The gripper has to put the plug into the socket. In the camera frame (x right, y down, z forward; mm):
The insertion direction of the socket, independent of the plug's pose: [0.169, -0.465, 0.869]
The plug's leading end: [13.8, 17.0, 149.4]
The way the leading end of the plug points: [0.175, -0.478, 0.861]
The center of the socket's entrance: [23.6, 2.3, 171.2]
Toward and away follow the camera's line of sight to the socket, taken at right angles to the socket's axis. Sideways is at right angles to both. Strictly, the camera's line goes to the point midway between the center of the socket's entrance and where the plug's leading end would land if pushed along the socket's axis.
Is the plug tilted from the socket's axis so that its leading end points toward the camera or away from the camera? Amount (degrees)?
1° toward

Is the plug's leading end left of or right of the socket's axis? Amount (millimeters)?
5 mm left

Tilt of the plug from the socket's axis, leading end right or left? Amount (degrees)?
0°

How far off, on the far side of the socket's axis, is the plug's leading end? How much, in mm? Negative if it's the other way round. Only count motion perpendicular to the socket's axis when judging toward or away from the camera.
3
